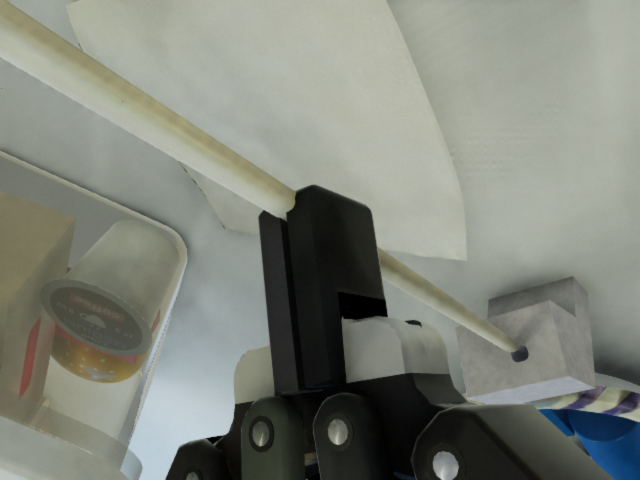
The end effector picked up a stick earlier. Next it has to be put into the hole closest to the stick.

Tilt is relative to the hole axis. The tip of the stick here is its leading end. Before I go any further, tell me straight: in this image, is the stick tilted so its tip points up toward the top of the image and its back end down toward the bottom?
No
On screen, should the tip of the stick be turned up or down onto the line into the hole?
up
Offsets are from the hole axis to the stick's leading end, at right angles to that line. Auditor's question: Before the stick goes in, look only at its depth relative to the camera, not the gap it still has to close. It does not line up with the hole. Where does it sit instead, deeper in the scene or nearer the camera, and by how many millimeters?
Deeper in the scene, 3 mm
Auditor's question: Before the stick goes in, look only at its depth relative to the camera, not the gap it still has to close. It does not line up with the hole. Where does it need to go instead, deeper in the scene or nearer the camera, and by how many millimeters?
Nearer the camera, 3 mm
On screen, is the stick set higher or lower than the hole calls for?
higher
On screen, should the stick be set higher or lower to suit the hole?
lower
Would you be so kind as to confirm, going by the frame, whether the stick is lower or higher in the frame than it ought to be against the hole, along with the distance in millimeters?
Higher, 1 mm
